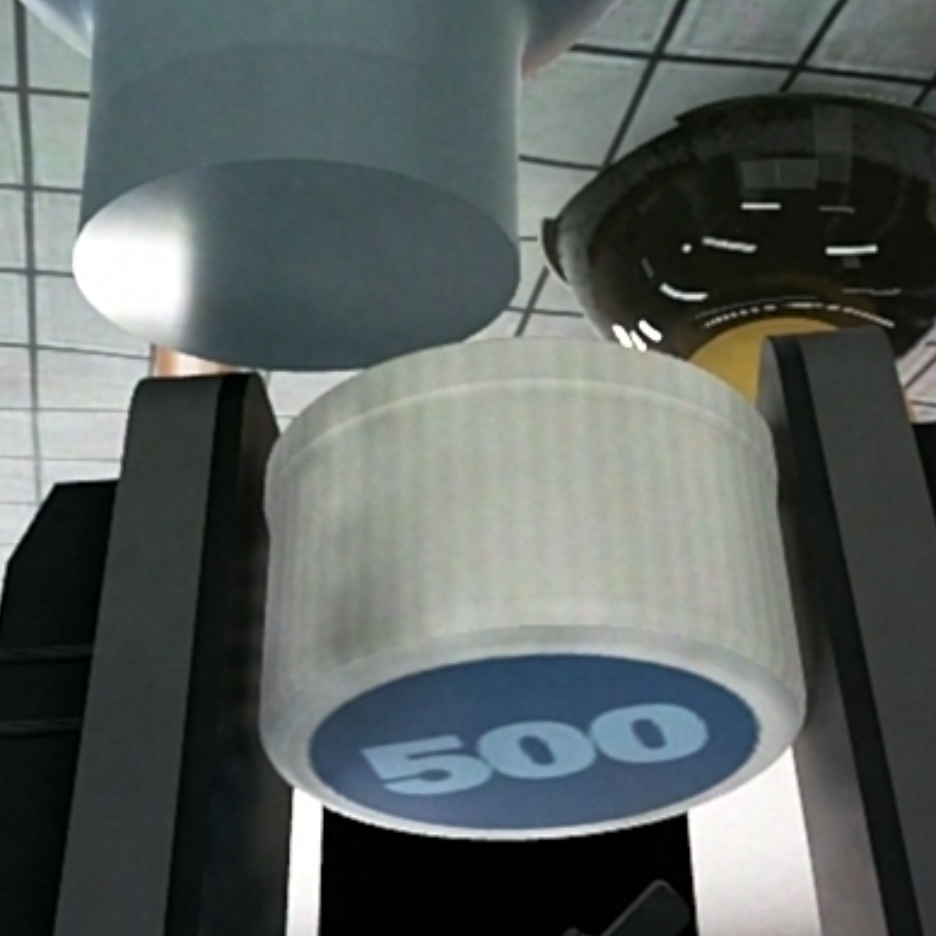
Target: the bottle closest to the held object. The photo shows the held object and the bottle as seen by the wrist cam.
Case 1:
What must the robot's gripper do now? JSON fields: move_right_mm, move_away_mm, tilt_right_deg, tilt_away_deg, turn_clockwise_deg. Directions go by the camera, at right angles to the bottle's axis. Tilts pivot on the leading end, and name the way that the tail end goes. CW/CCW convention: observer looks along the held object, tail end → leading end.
{"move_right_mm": -13.1, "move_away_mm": -12.4, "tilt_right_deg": 0, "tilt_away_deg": 9, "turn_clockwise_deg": 0}

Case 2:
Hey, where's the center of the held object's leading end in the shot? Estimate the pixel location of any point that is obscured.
(522, 480)

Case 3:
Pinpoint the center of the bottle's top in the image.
(300, 278)

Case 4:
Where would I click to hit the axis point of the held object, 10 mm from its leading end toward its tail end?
(529, 631)

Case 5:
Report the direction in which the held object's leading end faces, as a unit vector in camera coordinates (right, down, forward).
[-0.05, -0.77, 0.64]

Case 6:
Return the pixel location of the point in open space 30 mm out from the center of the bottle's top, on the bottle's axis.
(278, 831)

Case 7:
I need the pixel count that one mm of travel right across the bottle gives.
17.7

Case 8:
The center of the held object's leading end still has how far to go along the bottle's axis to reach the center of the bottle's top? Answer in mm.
7 mm

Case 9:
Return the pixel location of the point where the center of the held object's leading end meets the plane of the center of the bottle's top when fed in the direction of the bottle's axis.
(518, 371)
